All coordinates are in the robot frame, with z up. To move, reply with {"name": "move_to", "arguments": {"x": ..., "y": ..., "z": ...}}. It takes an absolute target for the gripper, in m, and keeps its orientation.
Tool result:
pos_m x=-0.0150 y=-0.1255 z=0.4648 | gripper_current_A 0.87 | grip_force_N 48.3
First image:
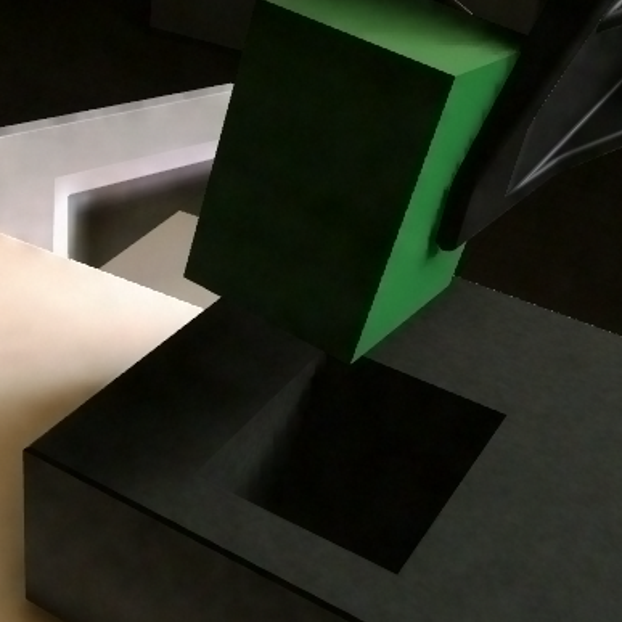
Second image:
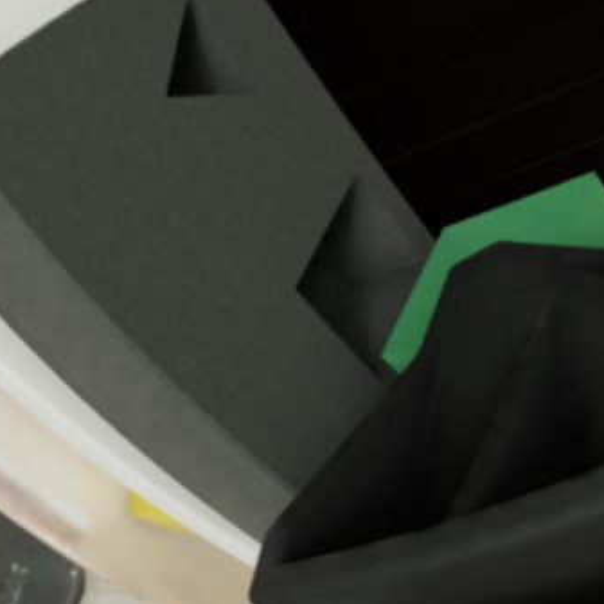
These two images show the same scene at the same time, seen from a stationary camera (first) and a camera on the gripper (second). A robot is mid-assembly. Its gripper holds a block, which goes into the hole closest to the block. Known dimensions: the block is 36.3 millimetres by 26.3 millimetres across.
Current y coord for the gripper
-0.1255

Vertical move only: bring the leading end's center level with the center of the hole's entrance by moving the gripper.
{"name": "move_to", "arguments": {"x": -0.0150, "y": -0.1255, "z": 0.4478}}
